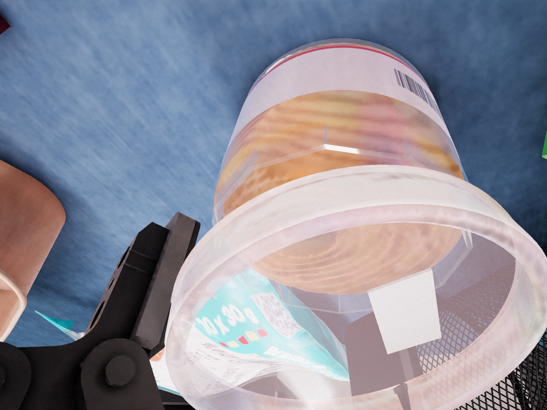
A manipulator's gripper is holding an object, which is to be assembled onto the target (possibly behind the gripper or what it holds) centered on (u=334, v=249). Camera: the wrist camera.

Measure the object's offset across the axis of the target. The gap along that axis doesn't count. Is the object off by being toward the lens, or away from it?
Toward the lens, 4.4 mm.
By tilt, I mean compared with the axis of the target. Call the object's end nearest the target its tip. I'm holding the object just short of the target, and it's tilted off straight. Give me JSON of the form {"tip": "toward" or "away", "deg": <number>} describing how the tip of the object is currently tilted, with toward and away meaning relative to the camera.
{"tip": "away", "deg": 8}
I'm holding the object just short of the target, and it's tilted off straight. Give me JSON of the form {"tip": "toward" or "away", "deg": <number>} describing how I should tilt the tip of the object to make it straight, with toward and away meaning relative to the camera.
{"tip": "toward", "deg": 8}
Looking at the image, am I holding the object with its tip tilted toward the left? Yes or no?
Yes
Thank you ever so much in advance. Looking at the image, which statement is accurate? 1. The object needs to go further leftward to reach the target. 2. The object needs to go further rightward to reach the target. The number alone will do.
1
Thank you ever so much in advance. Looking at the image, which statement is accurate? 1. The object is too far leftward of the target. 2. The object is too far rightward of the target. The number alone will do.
2
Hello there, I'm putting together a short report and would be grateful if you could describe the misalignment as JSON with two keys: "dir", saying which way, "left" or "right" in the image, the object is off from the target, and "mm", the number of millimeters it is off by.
{"dir": "right", "mm": 3.0}
